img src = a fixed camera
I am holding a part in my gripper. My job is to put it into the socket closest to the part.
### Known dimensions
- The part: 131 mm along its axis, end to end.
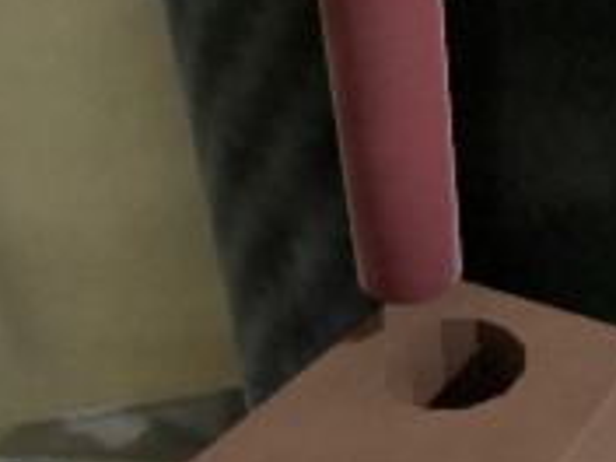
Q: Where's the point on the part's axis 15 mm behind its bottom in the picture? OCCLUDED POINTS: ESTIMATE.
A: (395, 128)

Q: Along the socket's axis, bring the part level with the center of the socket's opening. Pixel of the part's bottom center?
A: (417, 345)

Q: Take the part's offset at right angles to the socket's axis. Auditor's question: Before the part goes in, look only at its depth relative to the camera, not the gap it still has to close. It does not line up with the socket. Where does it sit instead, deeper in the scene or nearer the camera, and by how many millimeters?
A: Deeper in the scene, 2.9 mm

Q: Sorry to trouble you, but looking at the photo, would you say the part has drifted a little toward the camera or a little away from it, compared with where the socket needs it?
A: away

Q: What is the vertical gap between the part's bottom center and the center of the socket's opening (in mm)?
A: 6.7

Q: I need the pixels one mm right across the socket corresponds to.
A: 11.4

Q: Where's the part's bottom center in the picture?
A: (411, 284)

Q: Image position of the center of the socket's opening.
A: (453, 361)

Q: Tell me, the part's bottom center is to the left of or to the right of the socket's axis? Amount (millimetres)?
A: 3.0 mm left

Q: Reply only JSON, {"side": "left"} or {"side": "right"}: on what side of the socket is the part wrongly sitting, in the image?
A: {"side": "left"}

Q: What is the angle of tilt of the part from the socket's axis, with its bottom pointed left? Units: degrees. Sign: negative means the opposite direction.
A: -1
